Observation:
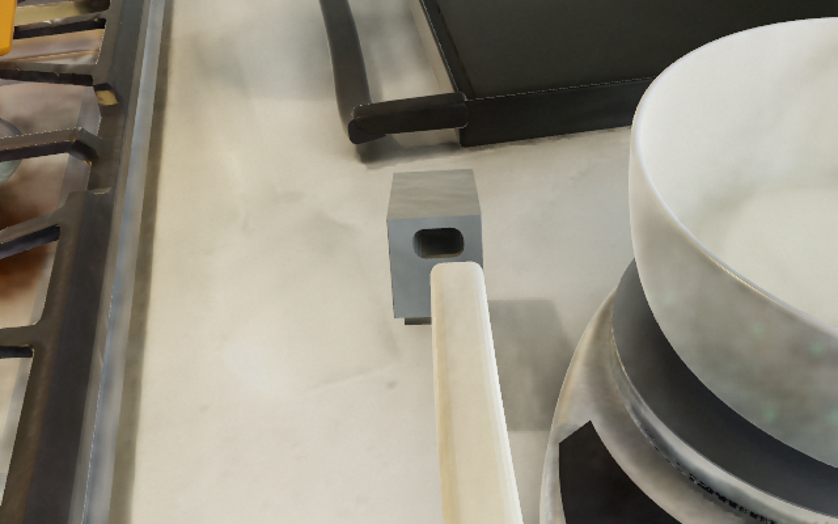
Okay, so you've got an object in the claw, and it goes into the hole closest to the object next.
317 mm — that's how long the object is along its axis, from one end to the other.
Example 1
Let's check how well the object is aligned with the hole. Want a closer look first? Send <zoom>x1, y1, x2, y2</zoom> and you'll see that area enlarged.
<zoom>350, 200, 550, 400</zoom>
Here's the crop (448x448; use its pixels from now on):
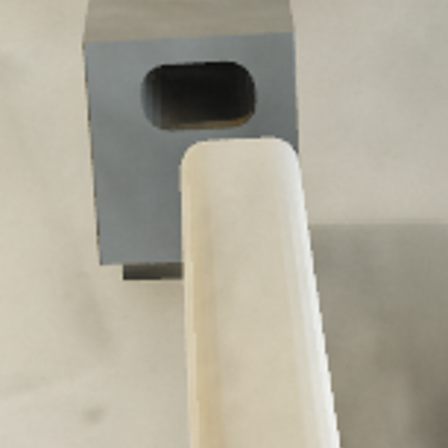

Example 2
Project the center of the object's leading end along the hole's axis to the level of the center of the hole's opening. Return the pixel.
(233, 94)

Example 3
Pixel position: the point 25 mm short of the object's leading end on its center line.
(249, 266)

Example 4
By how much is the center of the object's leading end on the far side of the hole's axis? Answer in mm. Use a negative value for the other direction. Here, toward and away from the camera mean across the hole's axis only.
0.0

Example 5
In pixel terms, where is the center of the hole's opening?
(198, 96)

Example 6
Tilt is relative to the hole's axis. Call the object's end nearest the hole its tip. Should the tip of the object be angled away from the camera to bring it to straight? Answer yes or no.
yes

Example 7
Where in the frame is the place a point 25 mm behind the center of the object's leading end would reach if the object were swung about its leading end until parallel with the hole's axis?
(244, 236)

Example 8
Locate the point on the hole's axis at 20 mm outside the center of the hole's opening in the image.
(200, 148)

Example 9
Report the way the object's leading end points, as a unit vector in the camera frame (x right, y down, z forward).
[-0.01, -0.50, 0.86]
